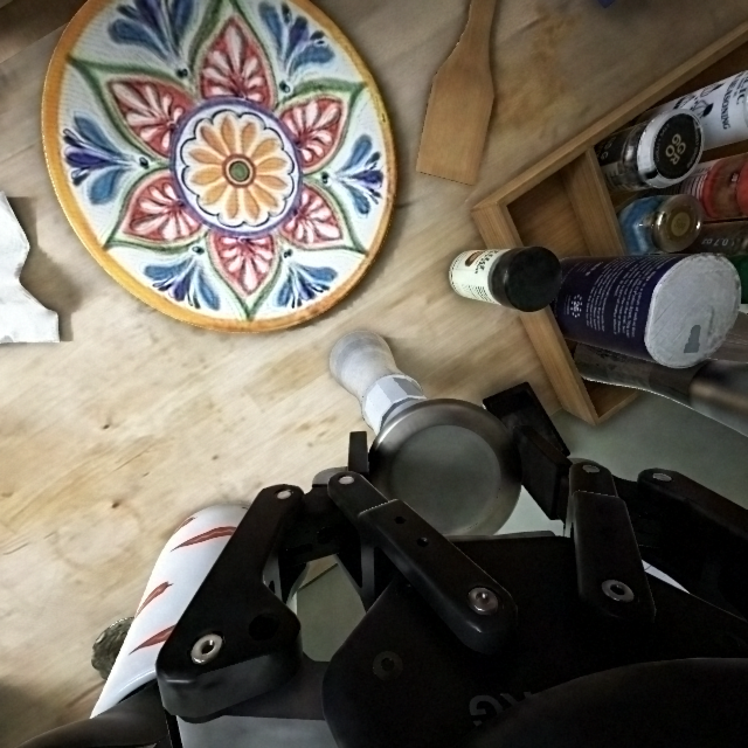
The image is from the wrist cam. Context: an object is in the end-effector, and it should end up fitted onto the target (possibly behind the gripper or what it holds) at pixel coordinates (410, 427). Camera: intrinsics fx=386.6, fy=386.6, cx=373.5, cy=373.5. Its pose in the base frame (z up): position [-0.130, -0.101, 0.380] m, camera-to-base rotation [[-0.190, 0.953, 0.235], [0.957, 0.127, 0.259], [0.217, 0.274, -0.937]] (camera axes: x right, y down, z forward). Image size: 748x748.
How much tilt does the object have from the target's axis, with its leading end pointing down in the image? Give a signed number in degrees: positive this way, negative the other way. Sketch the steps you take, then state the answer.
Leading end at (422, 440)
50 mm back along its center line: (439, 469)
If it were straight, that would be at (459, 489)
The difference has a component of 20.4 px up in the image
At about 2.01 px/mm, that's 20.4 / 2.01 = 10.1 mm
Its rear end leans asin(10.1 / 50) = 12° that way, so its leading end points down in the image
So: 12

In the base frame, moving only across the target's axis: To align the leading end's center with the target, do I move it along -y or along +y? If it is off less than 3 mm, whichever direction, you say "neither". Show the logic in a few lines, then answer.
Move right ≈ 0.8 mm, along [-0.20, 0.98, 0.00]
Move down in the image ≈ 2.5 mm, along [0.98, 0.20, 0.00]
y: 0.8 × 0.98 + 2.5 × 0.2 = 1.3 mm
So: neither

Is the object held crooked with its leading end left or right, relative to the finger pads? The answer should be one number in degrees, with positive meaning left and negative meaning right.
-1

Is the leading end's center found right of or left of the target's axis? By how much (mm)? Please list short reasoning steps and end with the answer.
Leading end at (422, 440), target at (410, 427)
Gap along the axis ≈ 24.5 mm
Pushed straight on, it lands at (409, 423)
Its miss has a component of 1.2 px left
Scale that way ≈ 1.54 px/mm
Offset = 1.2 / 1.54 = 0.8 mm
So: Left, 0.8 mm

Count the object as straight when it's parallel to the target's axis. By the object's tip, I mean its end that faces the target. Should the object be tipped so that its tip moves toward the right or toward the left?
Its tip should move toward the left.

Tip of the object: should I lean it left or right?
Left.

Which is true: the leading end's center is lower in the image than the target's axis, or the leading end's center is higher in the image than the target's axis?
Higher

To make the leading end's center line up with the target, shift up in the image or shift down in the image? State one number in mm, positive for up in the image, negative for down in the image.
-2.5

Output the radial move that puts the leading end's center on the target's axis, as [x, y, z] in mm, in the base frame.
[2.3, 1.3, 0.0]

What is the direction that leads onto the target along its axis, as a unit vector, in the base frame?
[0.00, 0.00, -1.00]

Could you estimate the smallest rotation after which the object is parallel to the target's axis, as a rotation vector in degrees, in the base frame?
[-13, 9, 0]

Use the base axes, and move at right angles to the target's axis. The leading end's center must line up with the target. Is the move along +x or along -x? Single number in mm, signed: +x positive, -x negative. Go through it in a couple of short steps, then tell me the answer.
Move right ≈ 0.8 mm, along [-0.20, 0.98, 0.00]
Move down in the image ≈ 2.5 mm, along [0.98, 0.20, 0.00]
x: 0.8 × -0.2 + 2.5 × 0.98 = 2.3 mm
So: 2.3

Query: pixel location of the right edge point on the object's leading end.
(464, 438)

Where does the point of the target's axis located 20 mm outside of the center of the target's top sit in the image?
(420, 440)

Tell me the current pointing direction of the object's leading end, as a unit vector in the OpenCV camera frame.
[-0.02, -0.08, 1.00]
